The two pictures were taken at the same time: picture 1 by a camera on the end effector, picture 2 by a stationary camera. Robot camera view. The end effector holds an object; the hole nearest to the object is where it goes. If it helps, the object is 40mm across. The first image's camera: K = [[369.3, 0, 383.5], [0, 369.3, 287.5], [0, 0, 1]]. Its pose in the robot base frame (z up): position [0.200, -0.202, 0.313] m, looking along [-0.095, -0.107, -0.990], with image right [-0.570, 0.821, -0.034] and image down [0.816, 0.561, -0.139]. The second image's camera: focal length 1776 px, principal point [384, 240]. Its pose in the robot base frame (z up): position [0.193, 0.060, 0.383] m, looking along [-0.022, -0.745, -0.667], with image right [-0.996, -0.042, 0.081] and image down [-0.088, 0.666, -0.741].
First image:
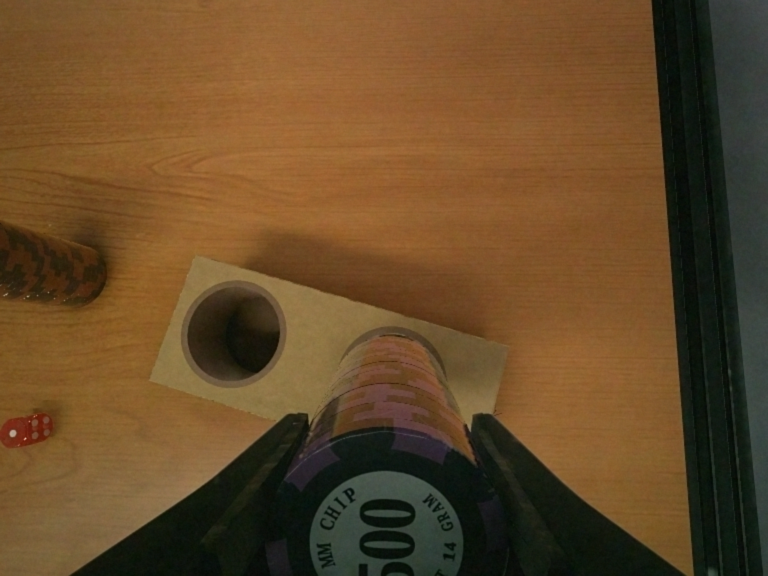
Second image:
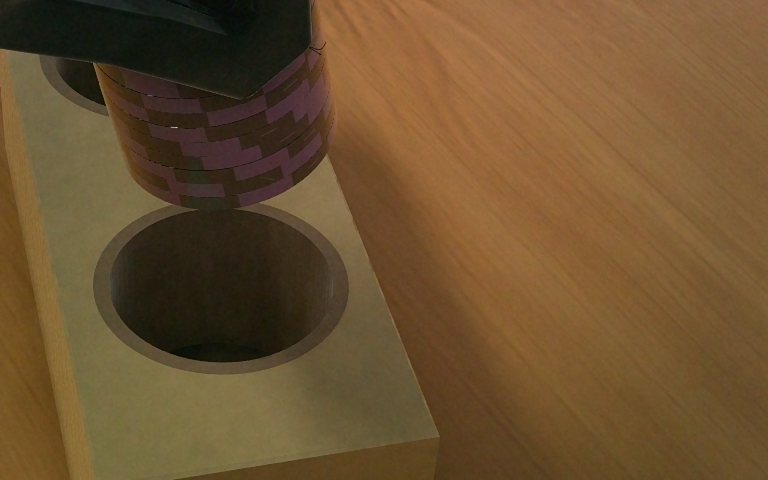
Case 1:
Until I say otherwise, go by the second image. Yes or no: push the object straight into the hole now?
No. Swing the object's tail end 11° right and 7° farther from the camera, pivoting on its leading end. Then slide it straight in.
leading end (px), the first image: [389, 392]
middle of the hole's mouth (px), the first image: [391, 381]
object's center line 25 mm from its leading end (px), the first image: [388, 424]
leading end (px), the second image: [228, 128]
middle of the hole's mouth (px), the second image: [221, 281]
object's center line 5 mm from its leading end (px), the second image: [224, 109]
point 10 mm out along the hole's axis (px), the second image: [222, 244]
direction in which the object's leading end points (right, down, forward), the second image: [0.10, 0.65, 0.75]
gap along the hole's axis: 38 mm
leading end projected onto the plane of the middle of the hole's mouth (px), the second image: [224, 280]
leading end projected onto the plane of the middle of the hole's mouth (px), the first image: [391, 380]
